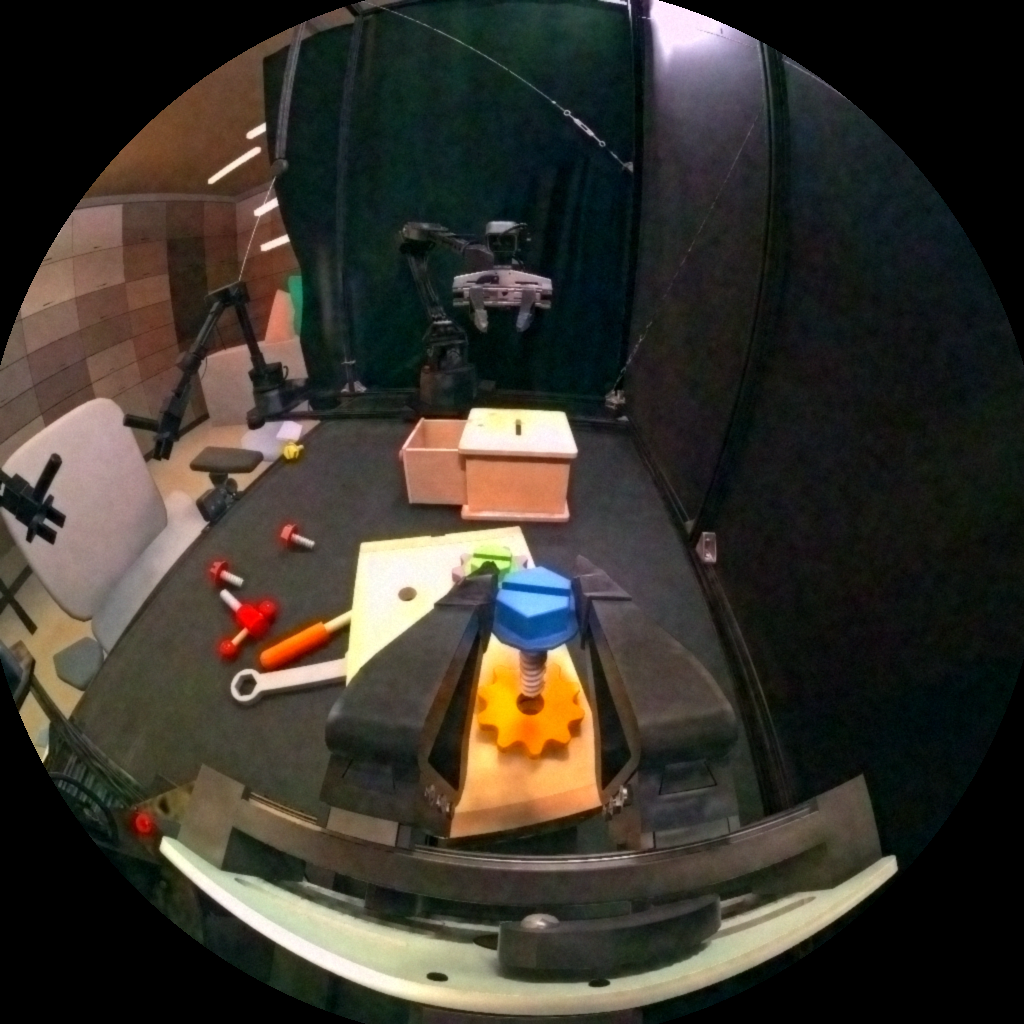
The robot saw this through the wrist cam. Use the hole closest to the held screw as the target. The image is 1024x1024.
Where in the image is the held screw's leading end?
(532, 687)
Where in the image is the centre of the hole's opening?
(530, 702)
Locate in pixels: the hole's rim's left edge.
(516, 700)
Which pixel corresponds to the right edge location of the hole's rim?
(544, 704)
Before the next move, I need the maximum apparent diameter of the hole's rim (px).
28
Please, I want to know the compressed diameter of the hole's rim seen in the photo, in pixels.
24
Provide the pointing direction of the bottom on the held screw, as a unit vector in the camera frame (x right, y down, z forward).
[0.02, 0.88, 0.47]
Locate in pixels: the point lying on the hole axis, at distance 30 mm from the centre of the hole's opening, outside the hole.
(535, 673)
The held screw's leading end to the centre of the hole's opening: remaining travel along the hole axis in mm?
17 mm
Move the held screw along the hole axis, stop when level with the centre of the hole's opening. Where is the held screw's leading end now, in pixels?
(529, 702)
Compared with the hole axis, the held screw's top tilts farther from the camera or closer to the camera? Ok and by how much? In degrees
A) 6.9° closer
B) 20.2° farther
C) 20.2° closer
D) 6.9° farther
D
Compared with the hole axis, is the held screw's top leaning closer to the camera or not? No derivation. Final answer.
no
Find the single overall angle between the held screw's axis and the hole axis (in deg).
8.3
